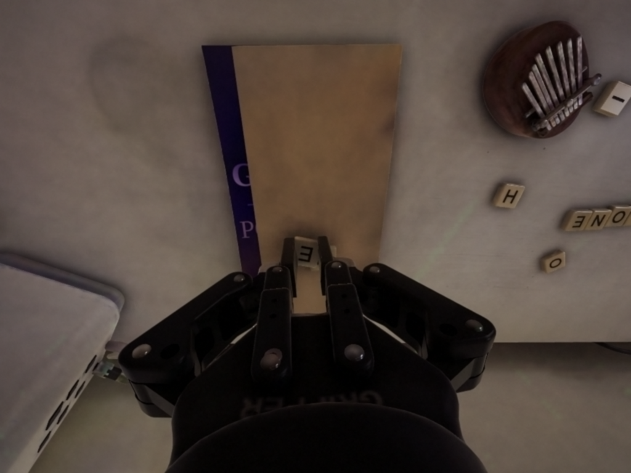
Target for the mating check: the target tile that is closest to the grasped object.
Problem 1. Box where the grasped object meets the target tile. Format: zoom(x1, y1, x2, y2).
zoom(240, 190, 350, 300)
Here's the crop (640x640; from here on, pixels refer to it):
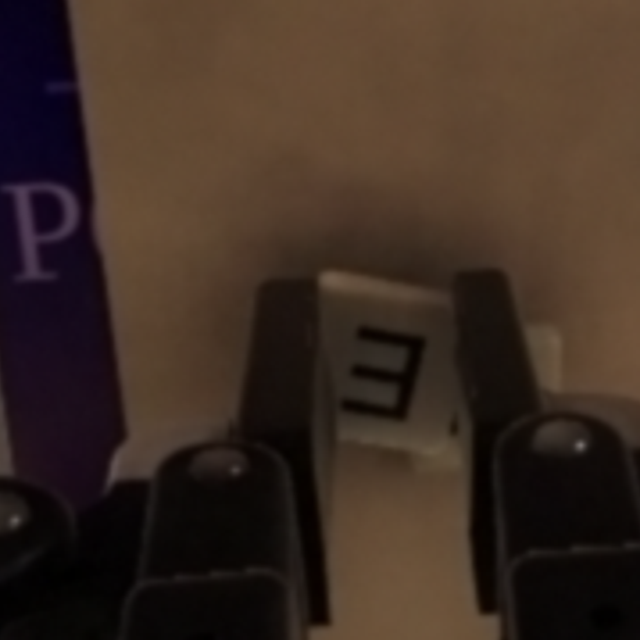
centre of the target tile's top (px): (486, 407)
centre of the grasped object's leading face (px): (381, 354)
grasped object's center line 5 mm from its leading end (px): (382, 373)
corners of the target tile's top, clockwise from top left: (407, 346), (563, 335), (561, 465), (412, 476)
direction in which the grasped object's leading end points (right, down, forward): [-0.06, -0.38, 0.92]
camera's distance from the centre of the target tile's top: 19.4 cm
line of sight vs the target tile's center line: 34°
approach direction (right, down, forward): [-0.10, -0.46, 0.88]
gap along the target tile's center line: 5.0 mm
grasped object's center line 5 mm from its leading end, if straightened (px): (384, 376)
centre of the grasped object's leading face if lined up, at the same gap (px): (491, 429)
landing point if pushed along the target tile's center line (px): (378, 333)

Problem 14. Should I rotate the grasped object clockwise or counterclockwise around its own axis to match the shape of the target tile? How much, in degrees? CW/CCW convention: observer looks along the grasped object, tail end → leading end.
15° counterclockwise

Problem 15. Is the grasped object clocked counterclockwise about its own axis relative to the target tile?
no

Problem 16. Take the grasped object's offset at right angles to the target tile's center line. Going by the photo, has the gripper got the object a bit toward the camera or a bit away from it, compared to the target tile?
A bit toward the camera, 13.4 mm.

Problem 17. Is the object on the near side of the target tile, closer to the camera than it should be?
Yes

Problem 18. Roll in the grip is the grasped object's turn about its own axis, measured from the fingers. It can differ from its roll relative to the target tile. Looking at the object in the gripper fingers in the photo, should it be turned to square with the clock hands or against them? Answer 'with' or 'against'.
against
